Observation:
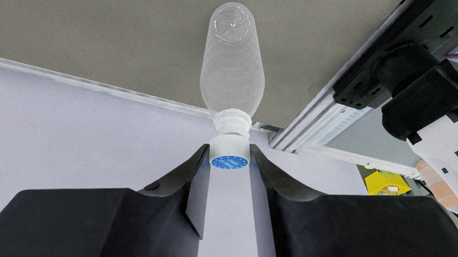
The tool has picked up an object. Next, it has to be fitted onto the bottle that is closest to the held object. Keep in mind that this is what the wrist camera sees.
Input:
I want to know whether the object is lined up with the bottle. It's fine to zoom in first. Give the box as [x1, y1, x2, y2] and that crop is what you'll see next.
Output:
[170, 100, 270, 200]
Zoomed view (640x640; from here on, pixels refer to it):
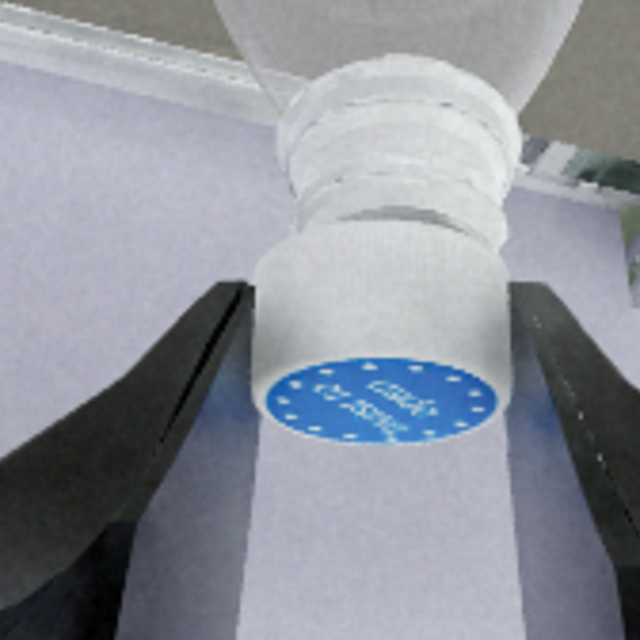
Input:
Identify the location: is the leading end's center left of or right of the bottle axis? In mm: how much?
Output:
2 mm left
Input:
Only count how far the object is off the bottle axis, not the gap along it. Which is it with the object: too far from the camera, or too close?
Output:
Too close to the camera, 3 mm.
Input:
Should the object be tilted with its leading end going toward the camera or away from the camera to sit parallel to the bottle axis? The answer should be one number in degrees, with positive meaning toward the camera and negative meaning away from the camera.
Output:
-8
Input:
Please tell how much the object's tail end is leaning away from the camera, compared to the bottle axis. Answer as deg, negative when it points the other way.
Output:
8
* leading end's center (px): [381, 281]
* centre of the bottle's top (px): [398, 270]
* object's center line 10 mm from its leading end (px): [381, 359]
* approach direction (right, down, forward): [0.01, -0.77, 0.63]
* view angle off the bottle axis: 55°
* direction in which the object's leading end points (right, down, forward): [0.01, -0.85, 0.52]
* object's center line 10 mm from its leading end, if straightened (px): [380, 353]
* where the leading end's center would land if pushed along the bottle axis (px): [382, 257]
